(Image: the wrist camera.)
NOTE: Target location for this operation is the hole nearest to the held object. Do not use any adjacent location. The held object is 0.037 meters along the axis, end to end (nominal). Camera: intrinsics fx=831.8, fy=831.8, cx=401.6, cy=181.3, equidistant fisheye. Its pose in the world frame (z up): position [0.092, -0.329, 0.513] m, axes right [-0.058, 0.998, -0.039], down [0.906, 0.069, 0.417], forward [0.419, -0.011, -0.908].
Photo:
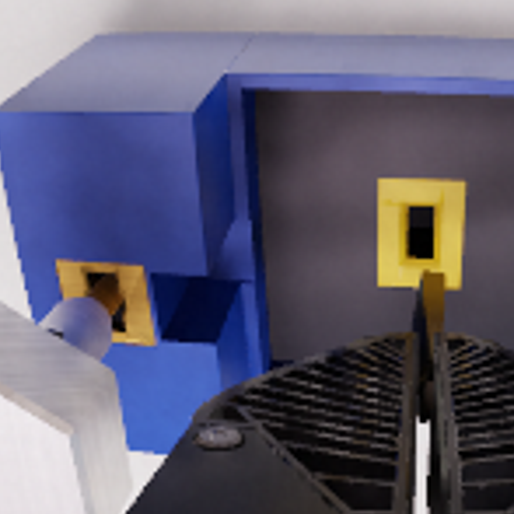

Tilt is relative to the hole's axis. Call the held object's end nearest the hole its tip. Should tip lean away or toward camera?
toward
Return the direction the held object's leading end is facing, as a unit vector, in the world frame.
[0.16, 0.00, -0.99]
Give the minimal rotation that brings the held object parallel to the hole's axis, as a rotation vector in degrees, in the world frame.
[0, 9, 0]
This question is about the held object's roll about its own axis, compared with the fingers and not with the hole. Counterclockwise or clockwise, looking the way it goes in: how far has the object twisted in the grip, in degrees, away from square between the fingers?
clockwise, 9 degrees
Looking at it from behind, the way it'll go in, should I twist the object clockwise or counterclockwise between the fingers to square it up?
counterclockwise
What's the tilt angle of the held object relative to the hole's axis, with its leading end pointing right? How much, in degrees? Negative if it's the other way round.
0
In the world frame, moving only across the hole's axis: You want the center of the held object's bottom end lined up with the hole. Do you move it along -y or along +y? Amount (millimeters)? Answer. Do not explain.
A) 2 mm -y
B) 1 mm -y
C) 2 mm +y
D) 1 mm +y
A
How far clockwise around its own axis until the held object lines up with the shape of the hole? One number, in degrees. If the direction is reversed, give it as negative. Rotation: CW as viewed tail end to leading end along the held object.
-8
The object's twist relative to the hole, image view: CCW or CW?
CW
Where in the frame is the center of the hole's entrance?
(420,235)
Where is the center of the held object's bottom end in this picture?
(428,299)
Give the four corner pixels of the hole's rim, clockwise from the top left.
(403,203), (440,205), (437,266), (401,264)
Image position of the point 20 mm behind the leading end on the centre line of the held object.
(428,348)
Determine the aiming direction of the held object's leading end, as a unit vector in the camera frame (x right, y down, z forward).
[0.03, -0.27, 0.96]
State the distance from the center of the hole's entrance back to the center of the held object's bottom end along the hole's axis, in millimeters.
25
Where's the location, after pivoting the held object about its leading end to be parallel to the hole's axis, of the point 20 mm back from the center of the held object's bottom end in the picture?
(426,365)
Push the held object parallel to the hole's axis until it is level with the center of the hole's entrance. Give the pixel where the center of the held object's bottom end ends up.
(429,236)
